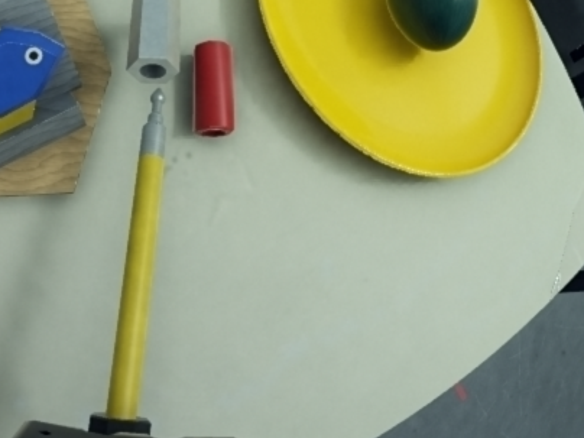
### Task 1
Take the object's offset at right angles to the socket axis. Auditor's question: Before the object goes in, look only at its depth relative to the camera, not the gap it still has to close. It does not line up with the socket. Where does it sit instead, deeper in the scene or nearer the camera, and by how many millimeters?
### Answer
Deeper in the scene, 3 mm
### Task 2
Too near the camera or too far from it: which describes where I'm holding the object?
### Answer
Too far from it.
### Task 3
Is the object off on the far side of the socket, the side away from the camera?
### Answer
Yes
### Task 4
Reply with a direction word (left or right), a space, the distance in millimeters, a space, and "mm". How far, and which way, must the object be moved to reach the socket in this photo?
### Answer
left 3 mm
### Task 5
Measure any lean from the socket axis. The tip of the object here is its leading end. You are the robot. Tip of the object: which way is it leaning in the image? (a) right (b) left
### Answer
a
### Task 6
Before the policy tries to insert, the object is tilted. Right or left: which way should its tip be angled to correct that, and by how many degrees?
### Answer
Left, 3 degrees
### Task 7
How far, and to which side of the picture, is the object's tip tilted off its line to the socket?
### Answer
3° to the right
